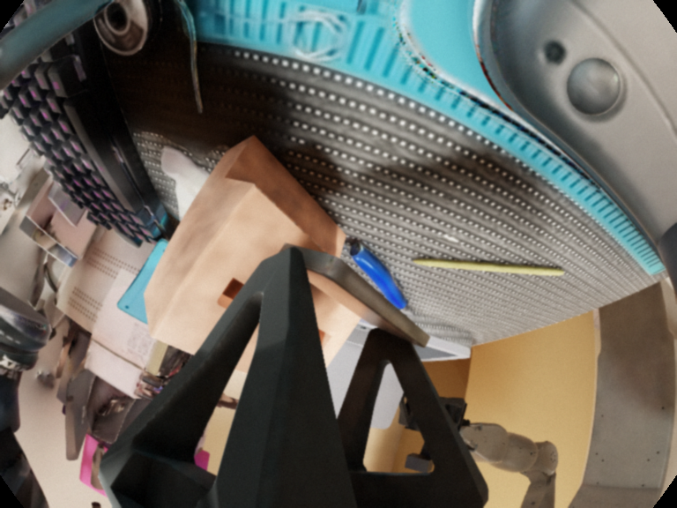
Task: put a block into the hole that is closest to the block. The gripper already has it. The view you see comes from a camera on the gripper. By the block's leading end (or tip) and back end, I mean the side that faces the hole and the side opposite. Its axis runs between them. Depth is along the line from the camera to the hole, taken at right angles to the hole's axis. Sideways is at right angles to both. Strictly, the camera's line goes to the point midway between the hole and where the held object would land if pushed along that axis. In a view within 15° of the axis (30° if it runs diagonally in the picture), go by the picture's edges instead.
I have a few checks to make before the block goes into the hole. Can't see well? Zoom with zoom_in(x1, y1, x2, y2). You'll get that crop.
zoom_in(120, 120, 420, 420)
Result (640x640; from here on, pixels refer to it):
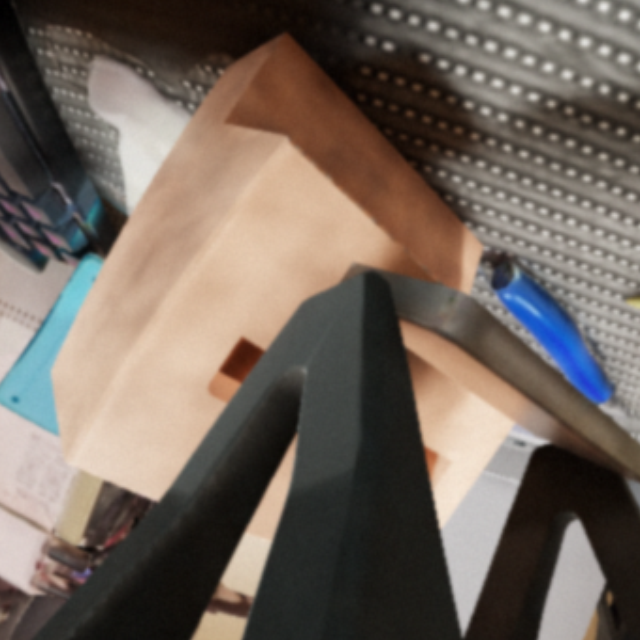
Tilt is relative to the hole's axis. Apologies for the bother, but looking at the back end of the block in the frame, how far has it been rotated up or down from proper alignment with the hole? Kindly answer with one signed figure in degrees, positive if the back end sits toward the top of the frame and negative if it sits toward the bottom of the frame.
+5°
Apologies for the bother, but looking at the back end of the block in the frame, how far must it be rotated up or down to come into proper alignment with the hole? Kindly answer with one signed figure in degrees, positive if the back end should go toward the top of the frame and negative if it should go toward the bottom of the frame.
-5°
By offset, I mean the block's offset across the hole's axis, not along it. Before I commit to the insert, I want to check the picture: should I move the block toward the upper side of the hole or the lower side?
Move it toward the lower side in the picture.
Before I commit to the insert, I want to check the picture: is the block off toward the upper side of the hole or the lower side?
It's off toward the upper side in the picture.
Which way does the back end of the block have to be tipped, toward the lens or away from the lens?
Away from the lens
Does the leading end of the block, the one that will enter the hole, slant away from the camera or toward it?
away
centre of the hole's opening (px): (348, 434)
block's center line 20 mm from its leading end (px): (536, 398)
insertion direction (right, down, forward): [-0.64, -0.29, 0.71]
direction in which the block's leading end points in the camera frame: [-0.63, -0.15, 0.76]
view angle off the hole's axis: 43 degrees
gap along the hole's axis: 13.6 mm
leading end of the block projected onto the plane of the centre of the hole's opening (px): (407, 336)
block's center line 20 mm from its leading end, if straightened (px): (536, 416)
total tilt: 9 degrees
